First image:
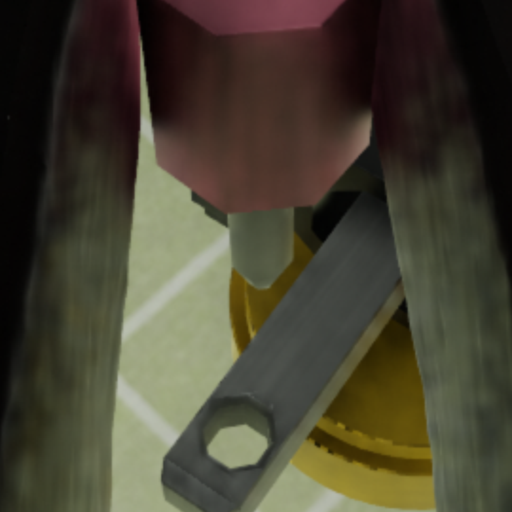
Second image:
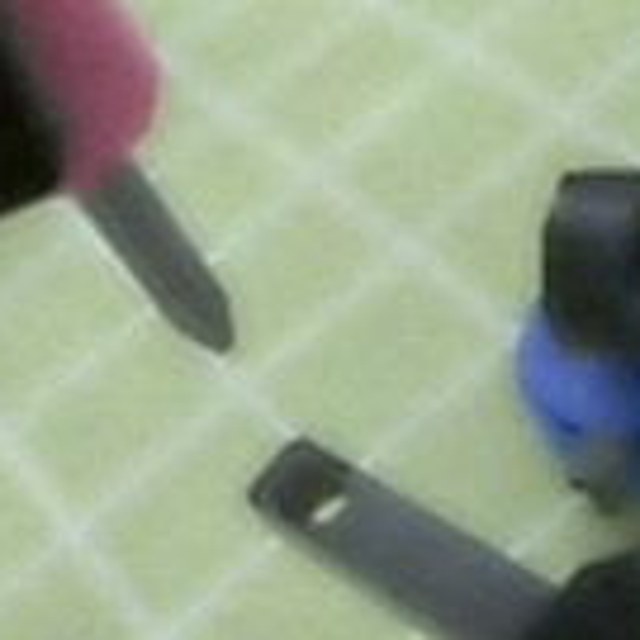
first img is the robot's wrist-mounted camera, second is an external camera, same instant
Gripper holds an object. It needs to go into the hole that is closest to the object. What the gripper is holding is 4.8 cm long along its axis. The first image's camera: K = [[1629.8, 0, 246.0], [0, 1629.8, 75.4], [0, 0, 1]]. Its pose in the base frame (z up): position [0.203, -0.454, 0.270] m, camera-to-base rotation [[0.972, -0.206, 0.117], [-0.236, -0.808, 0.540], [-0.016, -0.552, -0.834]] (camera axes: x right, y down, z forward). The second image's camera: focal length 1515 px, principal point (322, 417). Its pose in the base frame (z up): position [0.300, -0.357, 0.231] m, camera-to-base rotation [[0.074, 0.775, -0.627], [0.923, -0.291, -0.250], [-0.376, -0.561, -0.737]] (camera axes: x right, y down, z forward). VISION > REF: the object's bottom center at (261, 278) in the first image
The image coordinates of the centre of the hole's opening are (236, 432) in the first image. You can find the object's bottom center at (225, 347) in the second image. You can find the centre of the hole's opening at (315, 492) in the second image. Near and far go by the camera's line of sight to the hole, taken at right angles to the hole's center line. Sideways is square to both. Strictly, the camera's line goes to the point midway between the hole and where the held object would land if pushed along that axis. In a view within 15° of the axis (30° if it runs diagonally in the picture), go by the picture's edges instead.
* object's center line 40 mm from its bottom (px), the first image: (256, 5)
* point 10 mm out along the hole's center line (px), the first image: (234, 392)
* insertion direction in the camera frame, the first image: [0.02, 0.55, 0.83]
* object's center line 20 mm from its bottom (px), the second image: (106, 184)
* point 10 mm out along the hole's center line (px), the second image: (274, 435)
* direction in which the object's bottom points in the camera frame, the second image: [0.39, 0.56, 0.73]
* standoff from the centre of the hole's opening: 26.6 mm
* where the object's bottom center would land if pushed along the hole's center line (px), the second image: (343, 512)
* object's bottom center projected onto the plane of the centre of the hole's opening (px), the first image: (263, 400)
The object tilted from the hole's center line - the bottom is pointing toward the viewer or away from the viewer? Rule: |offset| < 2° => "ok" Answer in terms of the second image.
ok
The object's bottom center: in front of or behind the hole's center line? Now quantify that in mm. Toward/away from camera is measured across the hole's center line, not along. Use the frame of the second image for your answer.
in front, 4.2 mm
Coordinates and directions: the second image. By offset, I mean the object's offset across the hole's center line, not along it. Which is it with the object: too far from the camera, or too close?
Too close to the camera, 4.2 mm.
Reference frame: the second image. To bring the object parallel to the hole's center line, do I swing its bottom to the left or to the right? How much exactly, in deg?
left, 1°
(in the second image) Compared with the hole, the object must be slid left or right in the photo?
Left
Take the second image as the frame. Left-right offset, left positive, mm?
-1.0 mm
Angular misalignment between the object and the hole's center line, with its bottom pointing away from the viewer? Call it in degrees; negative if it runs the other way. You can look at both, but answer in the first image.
1
